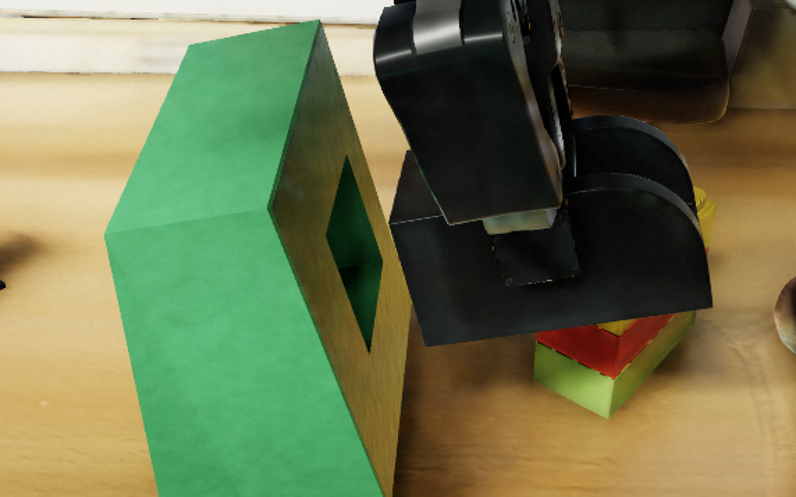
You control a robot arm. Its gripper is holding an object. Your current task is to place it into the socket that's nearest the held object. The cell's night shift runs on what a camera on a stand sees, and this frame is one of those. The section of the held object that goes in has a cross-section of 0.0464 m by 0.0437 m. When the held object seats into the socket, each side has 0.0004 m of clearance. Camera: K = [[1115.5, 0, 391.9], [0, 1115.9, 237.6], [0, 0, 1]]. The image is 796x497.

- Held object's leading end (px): (414,243)
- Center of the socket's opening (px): (357,250)
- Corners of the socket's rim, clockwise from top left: (344,145), (383,261), (370,357), (325,237)
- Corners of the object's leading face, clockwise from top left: (403,141), (436,259), (424,349), (387,225)
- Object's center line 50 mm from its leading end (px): (582,221)
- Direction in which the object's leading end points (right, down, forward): [-0.96, 0.13, 0.23]
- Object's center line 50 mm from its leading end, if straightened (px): (582,218)
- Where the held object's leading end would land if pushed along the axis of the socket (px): (357,252)
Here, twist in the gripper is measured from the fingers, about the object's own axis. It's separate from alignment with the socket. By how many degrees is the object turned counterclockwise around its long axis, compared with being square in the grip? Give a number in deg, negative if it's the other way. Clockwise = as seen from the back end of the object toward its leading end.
-5
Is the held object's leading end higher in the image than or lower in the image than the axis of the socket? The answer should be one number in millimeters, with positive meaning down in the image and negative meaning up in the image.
1
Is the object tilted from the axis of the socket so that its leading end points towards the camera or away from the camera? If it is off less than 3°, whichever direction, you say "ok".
ok
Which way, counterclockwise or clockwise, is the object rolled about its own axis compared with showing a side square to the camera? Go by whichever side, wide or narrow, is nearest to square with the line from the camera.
Counterclockwise
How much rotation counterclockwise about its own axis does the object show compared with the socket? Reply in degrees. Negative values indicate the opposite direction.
-3
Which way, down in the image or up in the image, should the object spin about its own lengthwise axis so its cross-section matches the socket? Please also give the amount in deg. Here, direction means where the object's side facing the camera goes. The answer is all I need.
Down, 3°
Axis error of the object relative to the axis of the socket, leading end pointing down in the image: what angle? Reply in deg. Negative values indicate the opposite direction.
-1
